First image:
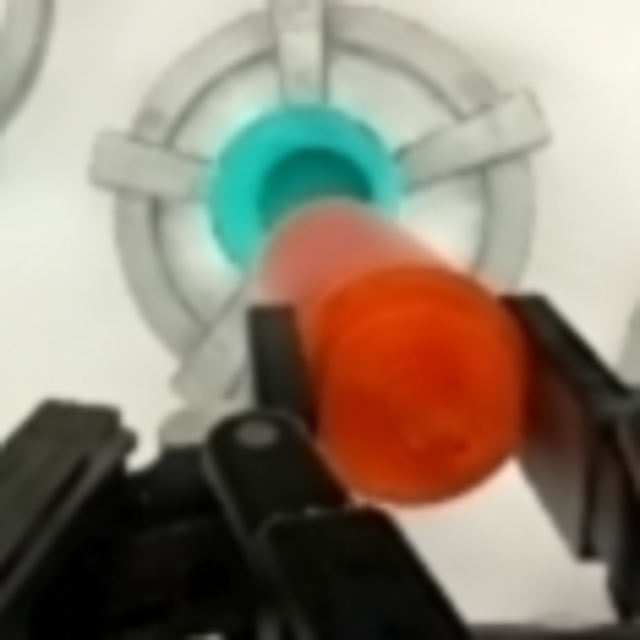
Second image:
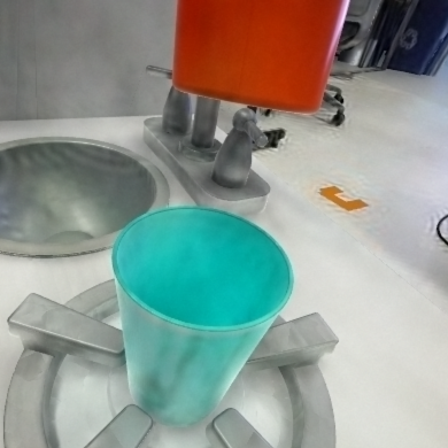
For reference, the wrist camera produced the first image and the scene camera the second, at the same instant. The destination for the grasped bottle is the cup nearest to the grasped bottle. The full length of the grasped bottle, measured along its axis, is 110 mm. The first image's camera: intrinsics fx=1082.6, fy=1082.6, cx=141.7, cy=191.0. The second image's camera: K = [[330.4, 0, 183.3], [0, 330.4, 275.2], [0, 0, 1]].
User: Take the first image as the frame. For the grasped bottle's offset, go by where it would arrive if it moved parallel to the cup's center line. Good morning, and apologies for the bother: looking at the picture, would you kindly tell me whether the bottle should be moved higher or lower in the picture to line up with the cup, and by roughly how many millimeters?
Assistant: Higher, by 17.7 mm
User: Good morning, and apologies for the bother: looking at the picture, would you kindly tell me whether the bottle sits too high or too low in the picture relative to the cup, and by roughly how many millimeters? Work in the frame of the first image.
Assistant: Too low, by 17.7 mm
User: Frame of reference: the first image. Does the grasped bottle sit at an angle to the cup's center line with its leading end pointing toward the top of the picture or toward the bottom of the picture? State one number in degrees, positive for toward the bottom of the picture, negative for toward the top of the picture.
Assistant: -12
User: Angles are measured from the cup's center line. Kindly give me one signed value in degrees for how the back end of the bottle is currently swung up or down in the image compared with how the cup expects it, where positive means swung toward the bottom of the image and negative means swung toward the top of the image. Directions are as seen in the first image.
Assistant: +12°
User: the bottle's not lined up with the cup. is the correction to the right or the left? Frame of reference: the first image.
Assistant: to the left
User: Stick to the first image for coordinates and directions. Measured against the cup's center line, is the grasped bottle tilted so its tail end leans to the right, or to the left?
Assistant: right
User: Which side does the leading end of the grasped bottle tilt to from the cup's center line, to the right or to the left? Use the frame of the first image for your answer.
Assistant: left
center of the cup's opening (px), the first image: [303, 199]
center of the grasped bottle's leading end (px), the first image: [334, 276]
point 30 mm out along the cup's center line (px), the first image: [295, 195]
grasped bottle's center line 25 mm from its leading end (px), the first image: [347, 307]
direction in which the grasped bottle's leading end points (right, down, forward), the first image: [0.07, -0.17, 0.98]
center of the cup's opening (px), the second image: [204, 256]
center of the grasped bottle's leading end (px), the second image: [243, 102]
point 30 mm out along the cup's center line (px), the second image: [229, 146]
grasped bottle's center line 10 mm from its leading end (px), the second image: [254, 52]
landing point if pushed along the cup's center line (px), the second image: [216, 216]
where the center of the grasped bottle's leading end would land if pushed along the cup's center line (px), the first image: [338, 270]
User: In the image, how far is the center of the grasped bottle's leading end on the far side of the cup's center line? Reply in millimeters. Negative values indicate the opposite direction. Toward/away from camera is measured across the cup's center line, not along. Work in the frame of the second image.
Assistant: 19.6
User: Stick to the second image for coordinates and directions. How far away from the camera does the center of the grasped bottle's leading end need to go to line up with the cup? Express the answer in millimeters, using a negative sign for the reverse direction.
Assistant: -19.6
